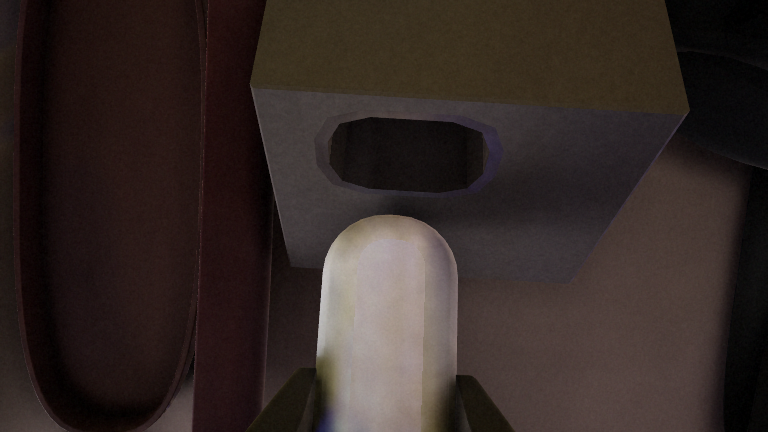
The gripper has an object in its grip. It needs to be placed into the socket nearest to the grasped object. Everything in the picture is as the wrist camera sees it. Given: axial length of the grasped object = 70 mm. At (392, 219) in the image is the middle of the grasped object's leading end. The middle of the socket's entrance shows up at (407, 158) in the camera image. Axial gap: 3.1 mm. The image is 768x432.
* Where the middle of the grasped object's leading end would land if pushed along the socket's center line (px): (393, 204)
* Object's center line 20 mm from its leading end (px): (387, 332)
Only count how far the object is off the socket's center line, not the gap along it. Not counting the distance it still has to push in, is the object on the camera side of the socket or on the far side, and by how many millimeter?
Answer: On the far side, 15 mm.
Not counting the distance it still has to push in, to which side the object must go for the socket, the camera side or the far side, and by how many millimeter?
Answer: To the camera side, 15 mm.
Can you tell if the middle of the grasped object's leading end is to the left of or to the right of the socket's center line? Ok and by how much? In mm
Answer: 2 mm left
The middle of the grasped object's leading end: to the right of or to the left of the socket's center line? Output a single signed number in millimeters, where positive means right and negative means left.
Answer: -2
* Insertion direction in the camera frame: [0.05, -0.87, 0.50]
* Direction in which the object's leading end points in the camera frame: [0.05, -0.96, 0.29]
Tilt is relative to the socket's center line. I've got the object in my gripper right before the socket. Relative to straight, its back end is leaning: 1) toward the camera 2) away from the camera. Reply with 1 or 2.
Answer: 2
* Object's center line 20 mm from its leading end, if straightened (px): (386, 325)
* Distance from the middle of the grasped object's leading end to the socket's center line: 15 mm
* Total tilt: 13°
